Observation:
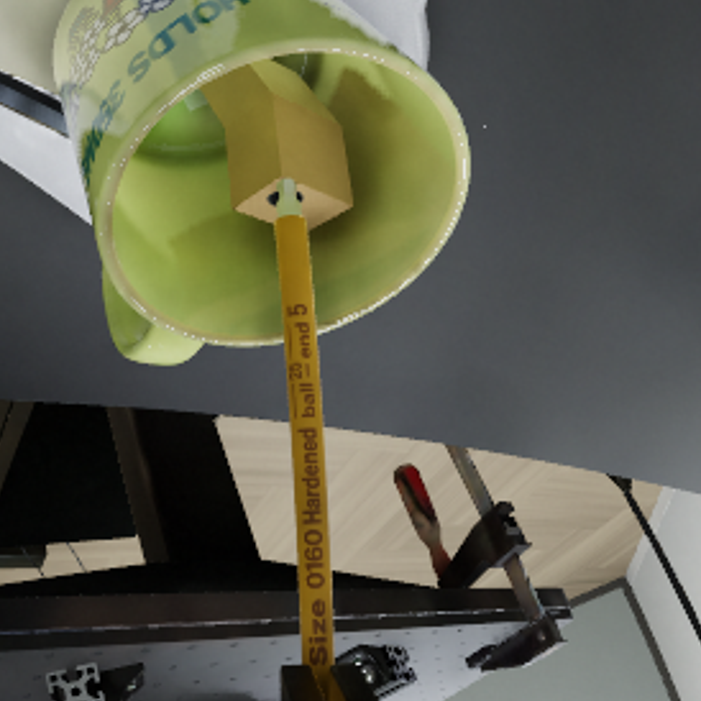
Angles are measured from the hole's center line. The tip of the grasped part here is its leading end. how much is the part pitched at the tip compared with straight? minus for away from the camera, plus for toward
+6°

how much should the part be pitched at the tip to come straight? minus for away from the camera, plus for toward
-6°

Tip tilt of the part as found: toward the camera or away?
As found, the tip is tilted 6° toward the camera.

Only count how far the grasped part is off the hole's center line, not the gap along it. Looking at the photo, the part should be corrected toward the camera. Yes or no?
No
